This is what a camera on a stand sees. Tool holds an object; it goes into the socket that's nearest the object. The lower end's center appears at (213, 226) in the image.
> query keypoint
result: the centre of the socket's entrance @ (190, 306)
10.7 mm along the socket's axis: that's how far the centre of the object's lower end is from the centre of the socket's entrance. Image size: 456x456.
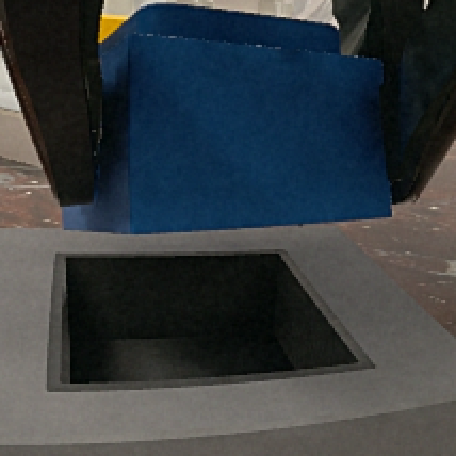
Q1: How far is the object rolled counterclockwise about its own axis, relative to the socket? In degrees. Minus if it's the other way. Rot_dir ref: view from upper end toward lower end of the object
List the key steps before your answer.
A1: Across its lower end, its midline runs from (90, 232) to (318, 219)
Matched to the socket, that would run from (86, 231) to (332, 219)
So it's rolled about 15° counterclockwise
Answer: 15

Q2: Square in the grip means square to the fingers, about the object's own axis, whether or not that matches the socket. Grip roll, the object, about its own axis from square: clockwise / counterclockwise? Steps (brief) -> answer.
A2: Across its lower end, its midline runs from (90, 232) to (318, 219)
Square in the fingers, that would run from (86, 231) to (330, 219)
So it's rolled about 13° counterclockwise
Answer: Counterclockwise

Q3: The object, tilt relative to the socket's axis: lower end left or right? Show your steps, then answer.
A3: Lower end at (213, 226)
20 mm back along its center line: (207, 69)
If it were straight, that would be at (223, 67)
The difference has a component of 15.4 px left
At about 8.02 px/mm, that's 15.4 / 8.02 = 1.9 mm
Its upper end leans asin(1.9 / 20) = 5° that way, so its lower end points right
Answer: Right

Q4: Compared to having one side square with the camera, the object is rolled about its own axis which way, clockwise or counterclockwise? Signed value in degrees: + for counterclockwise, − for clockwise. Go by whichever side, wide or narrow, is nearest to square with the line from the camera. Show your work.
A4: Across its lower end, its midline runs from (90, 232) to (318, 219)
Square to the camera, that would run from (88, 230) to (338, 219)
So it's rolled about 25° counterclockwise
Answer: 25

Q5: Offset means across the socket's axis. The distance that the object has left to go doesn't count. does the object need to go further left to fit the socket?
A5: yes

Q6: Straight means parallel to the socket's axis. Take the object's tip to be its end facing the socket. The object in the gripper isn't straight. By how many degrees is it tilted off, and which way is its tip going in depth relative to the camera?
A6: 19°, tip toward the camera

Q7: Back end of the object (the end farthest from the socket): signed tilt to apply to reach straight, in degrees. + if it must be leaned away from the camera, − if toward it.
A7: -19°
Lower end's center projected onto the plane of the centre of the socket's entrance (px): (210, 302)
